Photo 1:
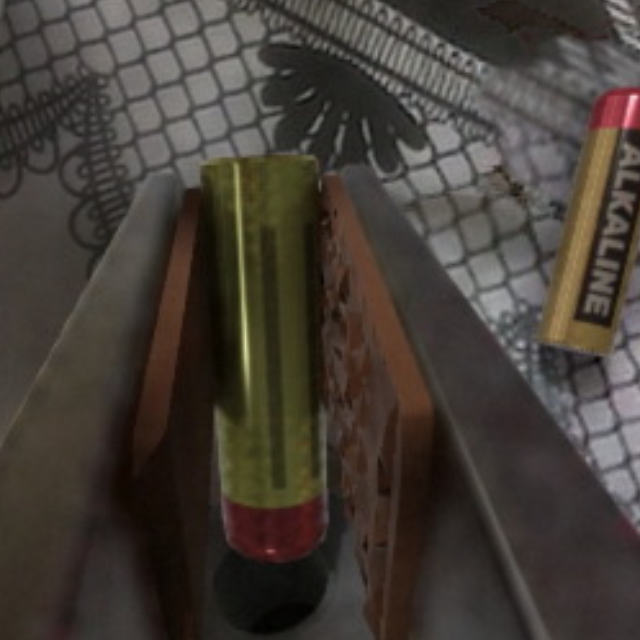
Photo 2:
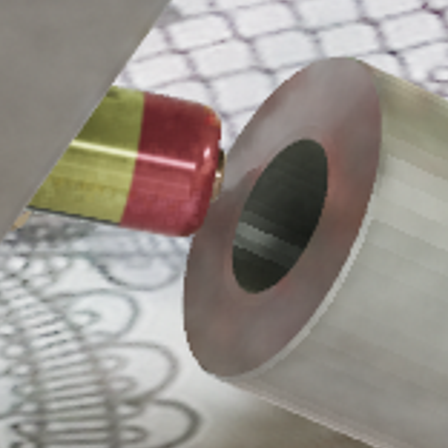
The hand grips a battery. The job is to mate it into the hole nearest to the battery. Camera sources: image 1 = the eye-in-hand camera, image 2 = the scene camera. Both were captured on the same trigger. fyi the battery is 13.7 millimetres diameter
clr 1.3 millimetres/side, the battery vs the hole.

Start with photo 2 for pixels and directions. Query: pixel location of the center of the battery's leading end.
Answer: (221, 176)
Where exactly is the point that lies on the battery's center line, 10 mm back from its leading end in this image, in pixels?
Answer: (121, 157)
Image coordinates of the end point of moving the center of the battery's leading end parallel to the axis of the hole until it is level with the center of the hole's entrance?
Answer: (277, 201)
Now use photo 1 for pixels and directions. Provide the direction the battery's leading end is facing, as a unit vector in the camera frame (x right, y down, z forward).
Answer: [0.04, 0.97, 0.25]
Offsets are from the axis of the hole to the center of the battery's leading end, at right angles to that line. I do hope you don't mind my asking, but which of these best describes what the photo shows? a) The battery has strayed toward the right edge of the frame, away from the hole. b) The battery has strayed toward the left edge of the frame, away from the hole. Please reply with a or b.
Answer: a
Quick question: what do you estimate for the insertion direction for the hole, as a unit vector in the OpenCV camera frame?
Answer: [0.19, 0.80, 0.57]
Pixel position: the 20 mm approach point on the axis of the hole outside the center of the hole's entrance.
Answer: (238, 481)
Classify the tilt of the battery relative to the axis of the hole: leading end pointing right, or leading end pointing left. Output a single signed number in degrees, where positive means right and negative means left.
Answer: -13
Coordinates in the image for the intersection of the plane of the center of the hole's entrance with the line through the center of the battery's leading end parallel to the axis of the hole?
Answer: (285, 576)
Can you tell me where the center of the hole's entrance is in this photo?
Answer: (269, 579)
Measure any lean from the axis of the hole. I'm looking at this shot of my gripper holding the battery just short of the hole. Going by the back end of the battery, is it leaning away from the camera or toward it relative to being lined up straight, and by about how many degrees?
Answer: Away from the camera, 19°
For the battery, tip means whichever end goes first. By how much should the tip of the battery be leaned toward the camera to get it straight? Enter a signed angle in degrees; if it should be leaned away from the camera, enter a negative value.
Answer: -19°
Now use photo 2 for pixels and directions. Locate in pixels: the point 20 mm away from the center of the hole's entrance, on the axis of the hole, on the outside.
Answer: (111, 140)
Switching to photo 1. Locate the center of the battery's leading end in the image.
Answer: (276, 546)
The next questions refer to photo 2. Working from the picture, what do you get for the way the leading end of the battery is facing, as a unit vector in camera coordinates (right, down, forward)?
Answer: [0.97, 0.19, 0.12]
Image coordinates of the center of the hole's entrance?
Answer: (279, 215)
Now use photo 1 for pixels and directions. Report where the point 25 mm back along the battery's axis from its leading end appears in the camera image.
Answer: (268, 366)
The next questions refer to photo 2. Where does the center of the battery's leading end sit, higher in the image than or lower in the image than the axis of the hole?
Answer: Higher
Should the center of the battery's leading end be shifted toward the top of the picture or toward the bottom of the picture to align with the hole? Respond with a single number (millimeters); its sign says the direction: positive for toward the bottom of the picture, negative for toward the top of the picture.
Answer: 1.2
